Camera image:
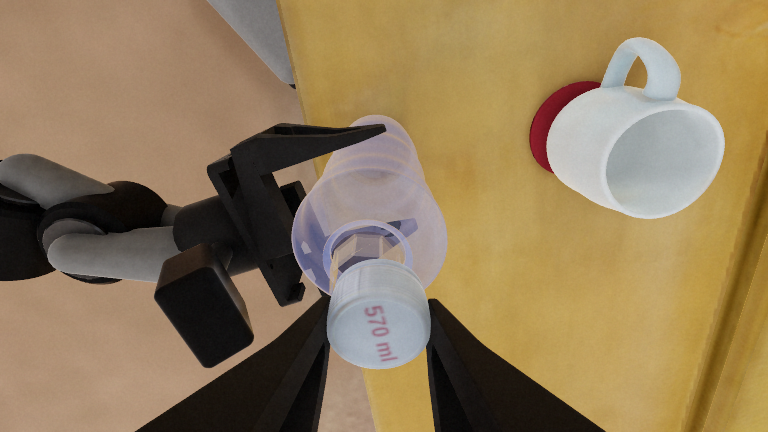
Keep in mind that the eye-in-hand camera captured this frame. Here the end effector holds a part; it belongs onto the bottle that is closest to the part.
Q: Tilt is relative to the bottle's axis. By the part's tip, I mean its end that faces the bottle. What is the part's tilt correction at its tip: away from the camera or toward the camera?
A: The tip needs 4° away from the camera.
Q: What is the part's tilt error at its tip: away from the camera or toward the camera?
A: The tip is off by 4° toward the camera.
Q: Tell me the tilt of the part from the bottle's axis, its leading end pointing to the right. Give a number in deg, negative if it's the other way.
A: 0
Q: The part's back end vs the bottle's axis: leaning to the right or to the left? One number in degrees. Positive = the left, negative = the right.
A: 0
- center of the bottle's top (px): (365, 284)
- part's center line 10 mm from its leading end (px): (378, 315)
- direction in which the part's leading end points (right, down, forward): [-0.01, -0.45, 0.90]
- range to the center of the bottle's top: 12.6 cm
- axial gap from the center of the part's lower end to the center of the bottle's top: 3.7 mm
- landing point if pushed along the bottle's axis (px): (379, 289)
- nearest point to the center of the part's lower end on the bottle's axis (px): (364, 290)
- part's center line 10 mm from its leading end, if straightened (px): (378, 313)
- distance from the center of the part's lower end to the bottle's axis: 5.5 mm
